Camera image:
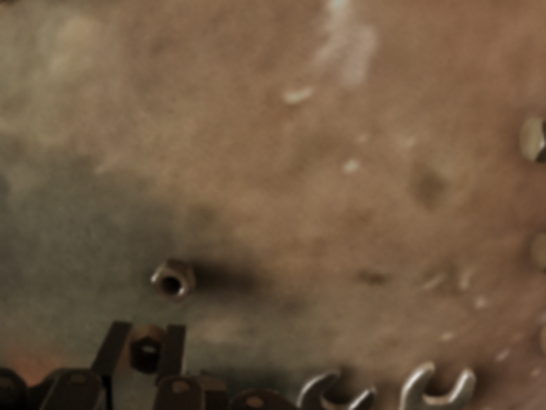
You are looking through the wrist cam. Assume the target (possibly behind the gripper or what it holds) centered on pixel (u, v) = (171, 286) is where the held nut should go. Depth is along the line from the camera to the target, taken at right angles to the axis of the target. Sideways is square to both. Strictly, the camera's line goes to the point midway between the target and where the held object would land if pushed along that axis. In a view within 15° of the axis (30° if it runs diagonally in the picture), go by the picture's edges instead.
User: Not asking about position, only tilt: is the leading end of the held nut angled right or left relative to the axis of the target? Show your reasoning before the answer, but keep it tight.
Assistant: Leading end at [150, 342]
10 mm back along its center line: [146, 359]
If it were straight, that would be at [142, 359]
The difference has a component of 3.8 px right
At about 3.08 px/mm, that's 3.8 / 3.08 = 1.2 mm
Its back end leans asin(1.2 / 10) = 7° that way, so its leading end points left
=> Left
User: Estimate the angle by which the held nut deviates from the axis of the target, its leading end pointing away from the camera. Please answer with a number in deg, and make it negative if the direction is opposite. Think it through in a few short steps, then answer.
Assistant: Leading end at [150, 342]
10 mm back along its center line: [146, 359]
If it were straight, that would be at [142, 359]
The difference has a component of 1.5 px closer to the camera
At about 2.29 px/mm, that's 1.5 / 2.29 = 0.7 mm
Its back end leans asin(0.7 / 10) = 4° that way, so its leading end points farther from the camera
=> 4
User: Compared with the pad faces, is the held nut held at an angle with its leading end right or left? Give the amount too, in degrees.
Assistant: 0 degrees
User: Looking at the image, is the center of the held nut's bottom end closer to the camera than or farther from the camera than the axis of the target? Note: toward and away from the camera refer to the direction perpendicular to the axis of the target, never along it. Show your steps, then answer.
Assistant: Leading end at [150, 342], target at [171, 286]
Gap along the axis ≈ 26.0 mm
Pushed straight on, it lands at [168, 303]
Its miss has a component of 17.2 px farther from the camera
Scale that way ≈ 2.18 px/mm
Offset = 17.2 / 2.18 = 7.9 mm
=> Farther
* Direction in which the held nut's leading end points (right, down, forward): [0.06, -0.35, 0.93]
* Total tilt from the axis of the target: 8 degrees
